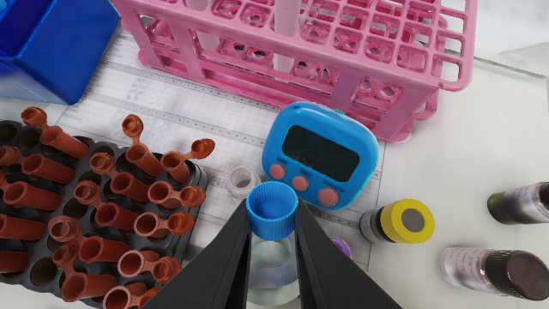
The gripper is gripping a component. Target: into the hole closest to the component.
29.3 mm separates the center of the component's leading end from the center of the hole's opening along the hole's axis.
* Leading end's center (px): (272, 220)
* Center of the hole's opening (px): (269, 247)
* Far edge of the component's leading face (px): (272, 201)
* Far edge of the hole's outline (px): (269, 230)
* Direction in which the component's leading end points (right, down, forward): [0.02, 0.77, 0.64]
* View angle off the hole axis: 41°
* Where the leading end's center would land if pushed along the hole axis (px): (273, 264)
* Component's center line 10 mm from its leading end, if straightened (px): (272, 202)

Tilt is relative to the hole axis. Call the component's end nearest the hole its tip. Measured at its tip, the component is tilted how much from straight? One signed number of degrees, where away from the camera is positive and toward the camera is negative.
+12°

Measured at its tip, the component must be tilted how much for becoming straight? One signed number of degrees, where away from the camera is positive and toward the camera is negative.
-12°

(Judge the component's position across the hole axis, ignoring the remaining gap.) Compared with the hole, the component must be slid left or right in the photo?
Left

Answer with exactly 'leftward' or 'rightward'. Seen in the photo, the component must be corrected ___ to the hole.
leftward

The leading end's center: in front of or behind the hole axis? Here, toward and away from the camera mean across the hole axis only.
In front

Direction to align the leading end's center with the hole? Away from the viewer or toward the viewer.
Away
